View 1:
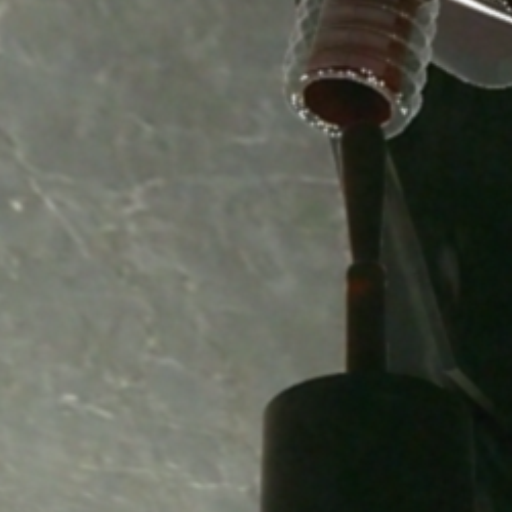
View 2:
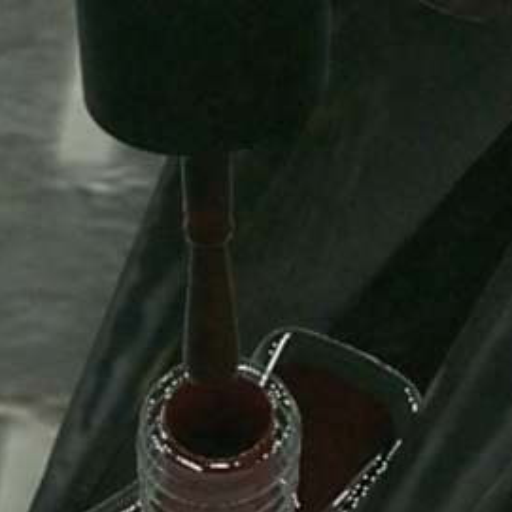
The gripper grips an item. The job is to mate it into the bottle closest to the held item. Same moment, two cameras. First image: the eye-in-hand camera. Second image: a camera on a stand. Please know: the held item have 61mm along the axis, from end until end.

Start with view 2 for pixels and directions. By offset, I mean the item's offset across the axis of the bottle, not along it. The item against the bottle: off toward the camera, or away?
away
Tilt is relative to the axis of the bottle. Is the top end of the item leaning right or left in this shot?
Left.
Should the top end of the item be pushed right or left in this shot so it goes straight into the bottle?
Right.
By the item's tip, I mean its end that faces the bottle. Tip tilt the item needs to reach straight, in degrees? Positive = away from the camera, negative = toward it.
+12.4°
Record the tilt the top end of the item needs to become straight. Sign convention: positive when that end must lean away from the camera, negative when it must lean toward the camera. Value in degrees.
-12.4°
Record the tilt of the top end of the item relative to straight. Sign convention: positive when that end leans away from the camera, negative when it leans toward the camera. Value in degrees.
12.4°
